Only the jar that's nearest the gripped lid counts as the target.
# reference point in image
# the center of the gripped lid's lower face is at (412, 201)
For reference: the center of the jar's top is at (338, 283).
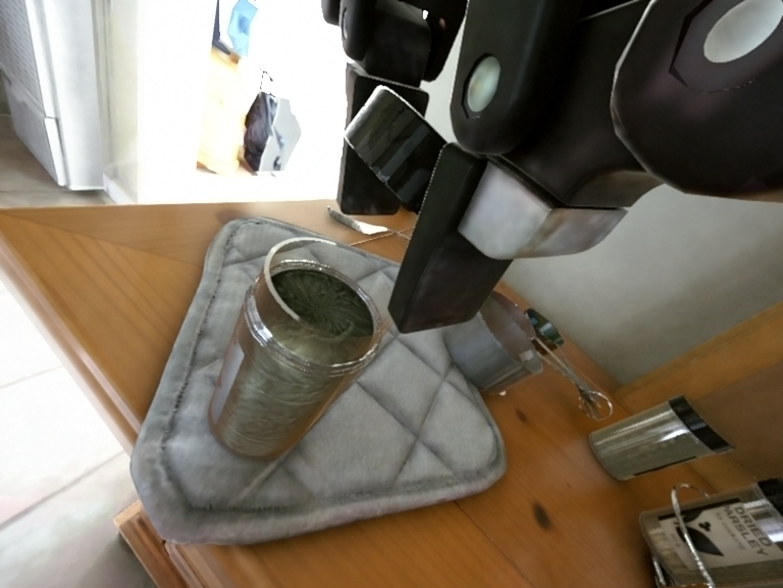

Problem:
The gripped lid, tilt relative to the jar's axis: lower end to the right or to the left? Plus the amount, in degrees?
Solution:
left, 10°
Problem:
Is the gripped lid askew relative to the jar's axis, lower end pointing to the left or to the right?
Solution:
left
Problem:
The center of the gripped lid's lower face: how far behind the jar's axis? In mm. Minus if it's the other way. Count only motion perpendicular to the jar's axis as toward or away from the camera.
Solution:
8.8
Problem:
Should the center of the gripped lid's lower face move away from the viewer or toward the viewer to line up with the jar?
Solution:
toward
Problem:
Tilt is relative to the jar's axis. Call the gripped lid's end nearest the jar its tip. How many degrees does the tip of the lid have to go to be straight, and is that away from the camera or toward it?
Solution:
12°, away from the camera
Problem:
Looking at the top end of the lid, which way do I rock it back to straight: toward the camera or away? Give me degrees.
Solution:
Toward the camera, 12°
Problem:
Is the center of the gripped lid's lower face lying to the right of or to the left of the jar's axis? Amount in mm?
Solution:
right, 5.3 mm
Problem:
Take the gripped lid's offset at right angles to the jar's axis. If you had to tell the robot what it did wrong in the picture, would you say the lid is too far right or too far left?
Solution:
I'd say it's too far right.
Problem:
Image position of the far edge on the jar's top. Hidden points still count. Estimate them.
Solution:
(358, 254)
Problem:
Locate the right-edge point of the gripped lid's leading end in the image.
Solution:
(470, 259)
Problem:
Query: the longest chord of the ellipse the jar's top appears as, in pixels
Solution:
143 px
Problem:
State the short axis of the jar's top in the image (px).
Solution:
87 px
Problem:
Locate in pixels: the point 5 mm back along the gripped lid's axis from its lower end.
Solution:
(426, 186)
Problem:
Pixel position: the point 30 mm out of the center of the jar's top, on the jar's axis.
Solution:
(391, 194)
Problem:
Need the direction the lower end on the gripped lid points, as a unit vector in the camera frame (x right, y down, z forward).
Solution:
[-0.68, 0.66, 0.34]
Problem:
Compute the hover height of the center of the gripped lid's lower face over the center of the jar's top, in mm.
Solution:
29.1 mm
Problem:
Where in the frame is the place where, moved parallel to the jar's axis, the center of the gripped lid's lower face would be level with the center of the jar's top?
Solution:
(362, 278)
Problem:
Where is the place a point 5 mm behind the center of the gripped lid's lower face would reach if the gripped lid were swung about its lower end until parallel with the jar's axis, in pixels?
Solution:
(423, 184)
